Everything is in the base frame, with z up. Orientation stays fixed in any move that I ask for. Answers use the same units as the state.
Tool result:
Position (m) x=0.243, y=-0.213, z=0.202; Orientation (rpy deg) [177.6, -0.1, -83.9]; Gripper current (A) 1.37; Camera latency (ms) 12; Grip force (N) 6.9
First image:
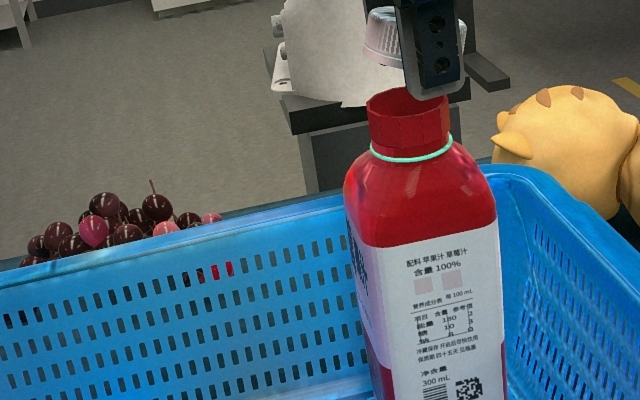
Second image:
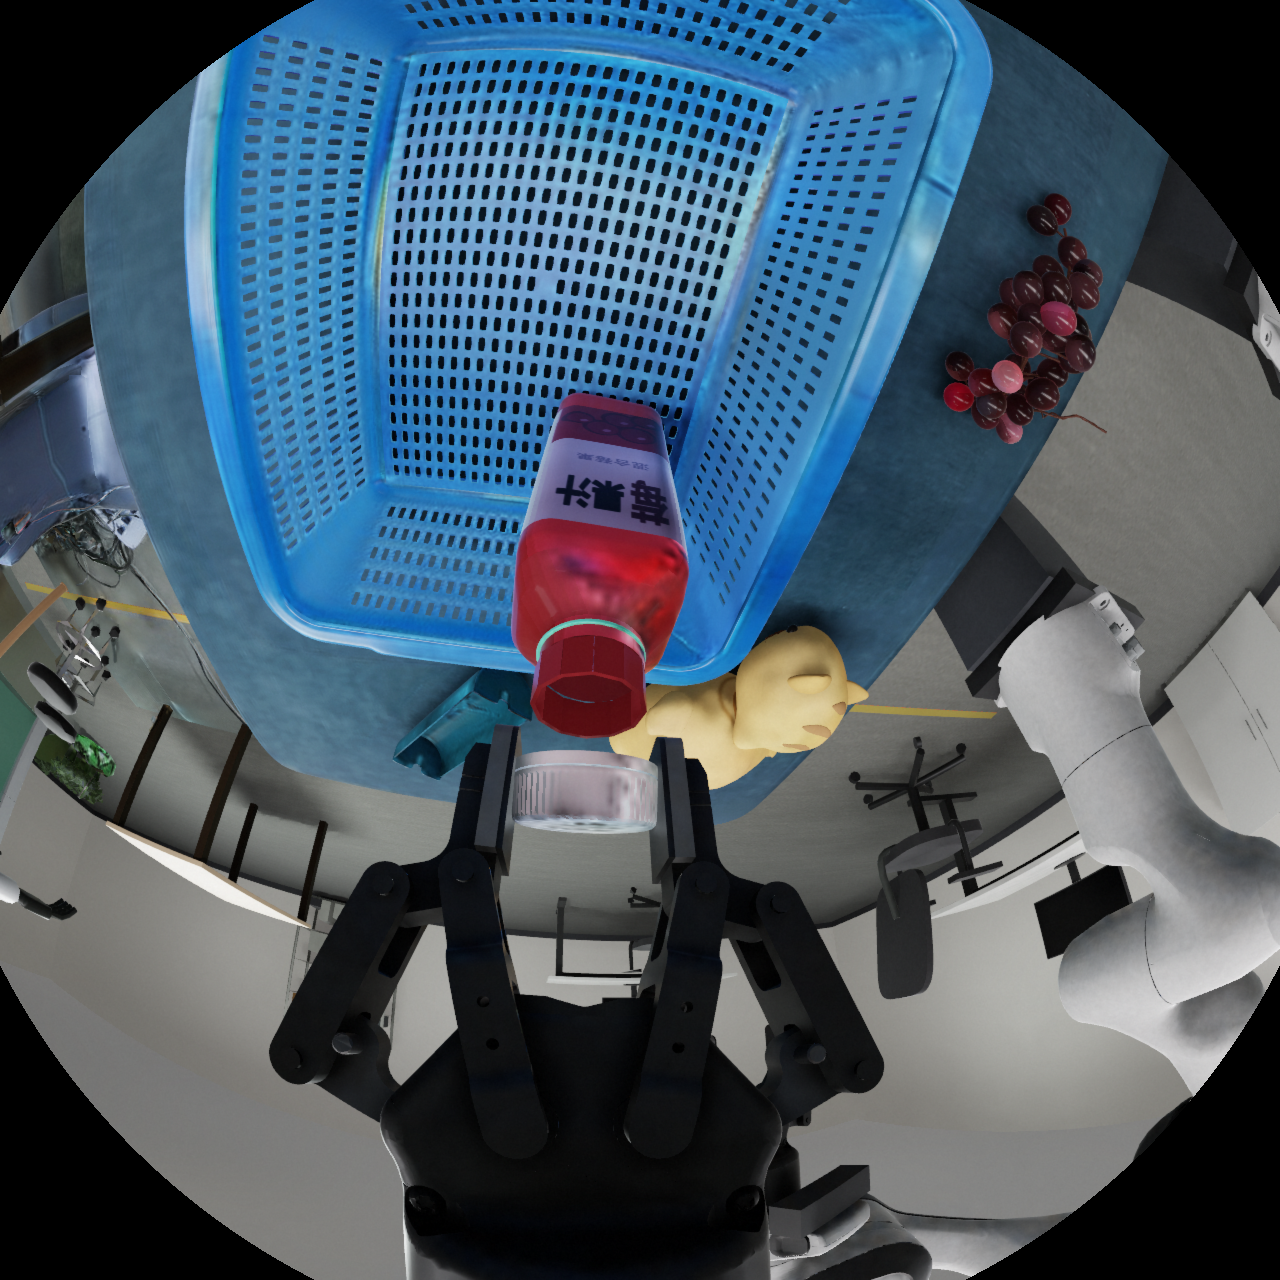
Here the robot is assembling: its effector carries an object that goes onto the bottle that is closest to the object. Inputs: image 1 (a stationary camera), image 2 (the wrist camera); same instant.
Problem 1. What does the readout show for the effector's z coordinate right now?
0.202
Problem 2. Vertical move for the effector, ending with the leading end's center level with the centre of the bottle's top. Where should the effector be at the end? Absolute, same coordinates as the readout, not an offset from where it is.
x=0.243, y=-0.213, z=0.184
